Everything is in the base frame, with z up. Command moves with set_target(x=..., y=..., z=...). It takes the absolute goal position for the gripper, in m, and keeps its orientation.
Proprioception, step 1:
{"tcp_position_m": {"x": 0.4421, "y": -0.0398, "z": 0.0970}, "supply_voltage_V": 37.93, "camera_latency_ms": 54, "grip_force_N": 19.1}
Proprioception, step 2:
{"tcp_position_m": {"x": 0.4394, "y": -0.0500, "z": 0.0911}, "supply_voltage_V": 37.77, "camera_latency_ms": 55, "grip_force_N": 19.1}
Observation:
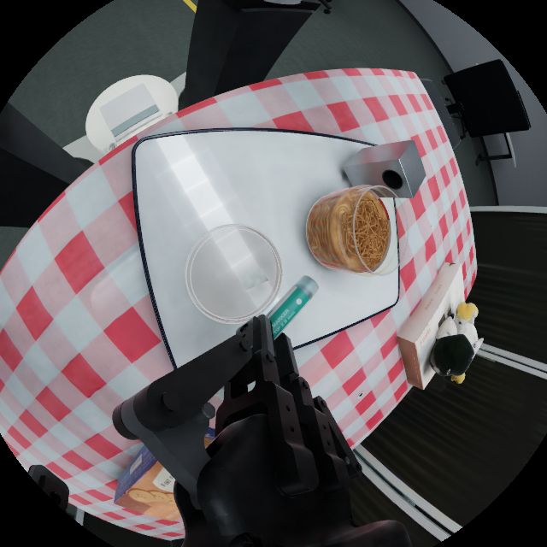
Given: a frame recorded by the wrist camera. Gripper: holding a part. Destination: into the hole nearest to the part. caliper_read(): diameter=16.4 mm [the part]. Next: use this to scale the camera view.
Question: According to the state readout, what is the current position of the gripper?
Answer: {"x": 0.4394, "y": -0.0500, "z": 0.0911}
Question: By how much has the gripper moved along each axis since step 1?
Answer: {"x": -0.0027, "y": -0.0102, "z": -0.0059}
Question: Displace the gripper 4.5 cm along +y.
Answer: set_target(x=0.4394, y=-0.0050, z=0.0911)
